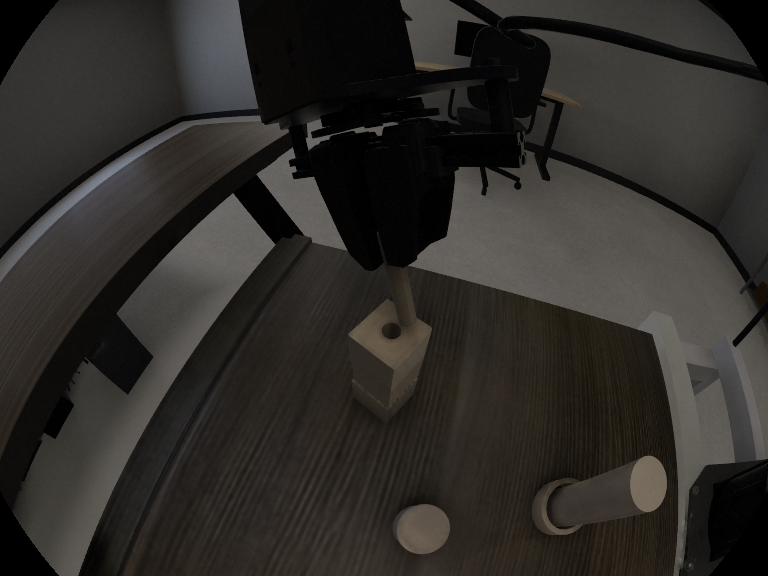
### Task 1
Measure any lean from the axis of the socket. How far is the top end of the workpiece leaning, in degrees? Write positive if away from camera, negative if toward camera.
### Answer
+11.3°

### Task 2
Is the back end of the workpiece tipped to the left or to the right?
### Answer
left

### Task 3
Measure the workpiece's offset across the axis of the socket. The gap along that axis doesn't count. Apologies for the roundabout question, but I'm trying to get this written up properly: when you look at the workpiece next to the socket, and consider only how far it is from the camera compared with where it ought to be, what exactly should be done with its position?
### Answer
Move it closer to the camera

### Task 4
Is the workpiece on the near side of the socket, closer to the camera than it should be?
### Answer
No

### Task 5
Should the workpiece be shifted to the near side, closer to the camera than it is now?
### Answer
Yes

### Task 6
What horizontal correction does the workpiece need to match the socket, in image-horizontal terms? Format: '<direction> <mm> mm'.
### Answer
left 7.0 mm

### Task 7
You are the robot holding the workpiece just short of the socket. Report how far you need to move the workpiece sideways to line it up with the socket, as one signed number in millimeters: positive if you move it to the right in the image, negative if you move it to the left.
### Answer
-7.0 mm
